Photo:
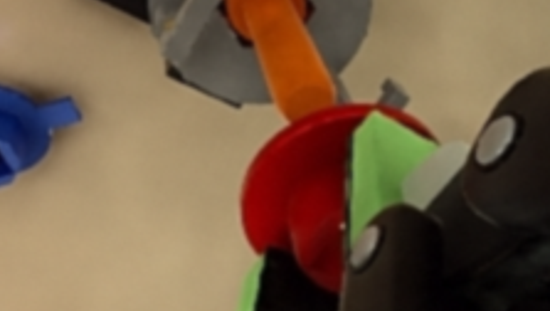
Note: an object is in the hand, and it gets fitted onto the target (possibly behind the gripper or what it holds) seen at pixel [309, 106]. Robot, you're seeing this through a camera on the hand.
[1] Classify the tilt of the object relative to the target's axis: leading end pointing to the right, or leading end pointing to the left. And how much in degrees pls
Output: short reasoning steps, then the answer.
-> Leading end at (347, 193)
10 mm back along its center line: (359, 227)
If it were straight, that would be at (361, 226)
The difference has a component of 2.2 px to the left
At about 5.61 px/mm, that's 2.2 / 5.61 = 0.4 mm
Its back end leans asin(0.4 / 10) = 2° that way, so its leading end points to the right
Answer: 2° right
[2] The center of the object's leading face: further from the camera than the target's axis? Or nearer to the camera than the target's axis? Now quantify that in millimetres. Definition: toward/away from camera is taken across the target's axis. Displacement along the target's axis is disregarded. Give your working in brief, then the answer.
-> Leading end at (347, 193), target at (309, 106)
Gap along the axis ≈ 26.6 mm
Pushed straight on, it lands at (316, 122)
Its miss has a component of 17.6 px further from the camera
Scale that way ≈ 3.84 px/mm
Offset = 17.6 / 3.84 = 4.6 mm
Answer: 4.6 mm further
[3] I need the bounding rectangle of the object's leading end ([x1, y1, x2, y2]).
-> [239, 102, 445, 269]
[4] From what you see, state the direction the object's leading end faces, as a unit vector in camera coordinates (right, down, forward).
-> [-0.29, -0.58, 0.76]
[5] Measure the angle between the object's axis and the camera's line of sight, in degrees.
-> 40
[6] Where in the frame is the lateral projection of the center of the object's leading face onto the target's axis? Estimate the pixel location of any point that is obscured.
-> (339, 176)
